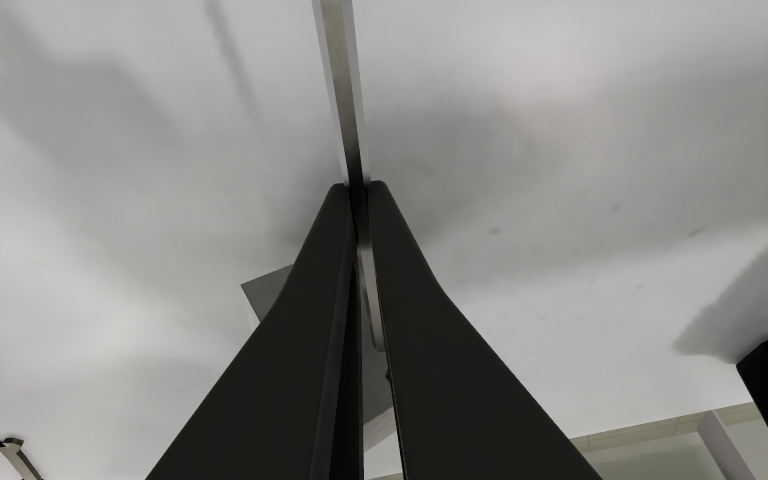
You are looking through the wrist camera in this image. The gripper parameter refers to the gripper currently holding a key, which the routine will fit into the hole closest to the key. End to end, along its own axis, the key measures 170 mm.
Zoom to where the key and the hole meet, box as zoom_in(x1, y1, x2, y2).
zoom_in(320, 290, 440, 410)
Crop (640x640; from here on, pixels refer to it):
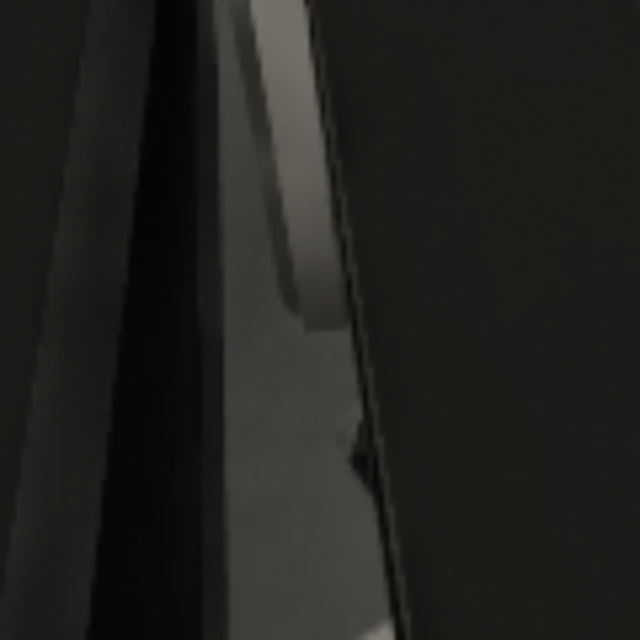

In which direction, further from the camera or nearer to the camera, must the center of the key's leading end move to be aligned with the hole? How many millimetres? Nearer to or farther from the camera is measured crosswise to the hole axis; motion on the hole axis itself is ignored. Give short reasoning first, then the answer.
Leading end at (321, 296), hole at (416, 435)
Gap along the axis ≈ 13.2 mm
Pushed straight in, it lands at (302, 398)
Its miss has a component of 7.8 px further from the camera
Scale that way ≈ 13.88 px/mm
Offset = 7.8 / 13.88 = 0.6 mm
Final answer: 0.6 mm nearer

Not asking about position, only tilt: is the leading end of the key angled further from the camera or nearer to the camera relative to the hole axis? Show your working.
Leading end at (321, 296)
30 mm back along its center line: (288, 59)
If it were straight, that would be at (378, 3)
The difference has a component of 68.8 px nearer to the camera
At about 15.44 px/mm, that's 68.8 / 15.44 = 4.5 mm
Its tail end leans asin(4.5 / 30) = 9° that way, so its leading end points further from the camera
Final answer: further

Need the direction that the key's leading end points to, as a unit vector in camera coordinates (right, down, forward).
[0.05, 0.61, 0.79]
